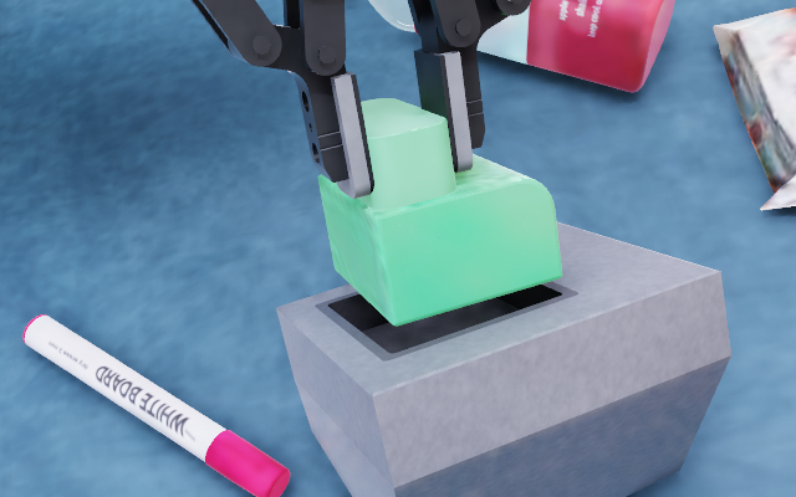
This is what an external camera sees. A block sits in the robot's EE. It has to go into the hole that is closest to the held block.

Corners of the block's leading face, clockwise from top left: (334, 271), (481, 231), (564, 278), (394, 329)
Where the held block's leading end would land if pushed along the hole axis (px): (448, 300)
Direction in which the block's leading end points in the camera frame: [0.15, 0.93, 0.32]
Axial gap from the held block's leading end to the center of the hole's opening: 10 mm
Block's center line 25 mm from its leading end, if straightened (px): (428, 205)
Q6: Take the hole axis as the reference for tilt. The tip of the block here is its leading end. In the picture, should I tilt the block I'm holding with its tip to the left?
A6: No
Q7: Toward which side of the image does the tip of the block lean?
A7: Left
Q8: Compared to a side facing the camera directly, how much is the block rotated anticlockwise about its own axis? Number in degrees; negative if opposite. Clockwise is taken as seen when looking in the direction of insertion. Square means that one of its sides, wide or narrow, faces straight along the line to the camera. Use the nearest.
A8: 20
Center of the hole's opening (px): (438, 299)
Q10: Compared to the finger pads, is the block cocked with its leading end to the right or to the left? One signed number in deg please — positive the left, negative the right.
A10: 0
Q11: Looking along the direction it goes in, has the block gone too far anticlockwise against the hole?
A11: No
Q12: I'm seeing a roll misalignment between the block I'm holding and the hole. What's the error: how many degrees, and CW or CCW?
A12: 2° CW
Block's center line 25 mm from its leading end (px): (432, 206)
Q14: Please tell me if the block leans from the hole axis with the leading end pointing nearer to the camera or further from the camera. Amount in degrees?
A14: 3° further
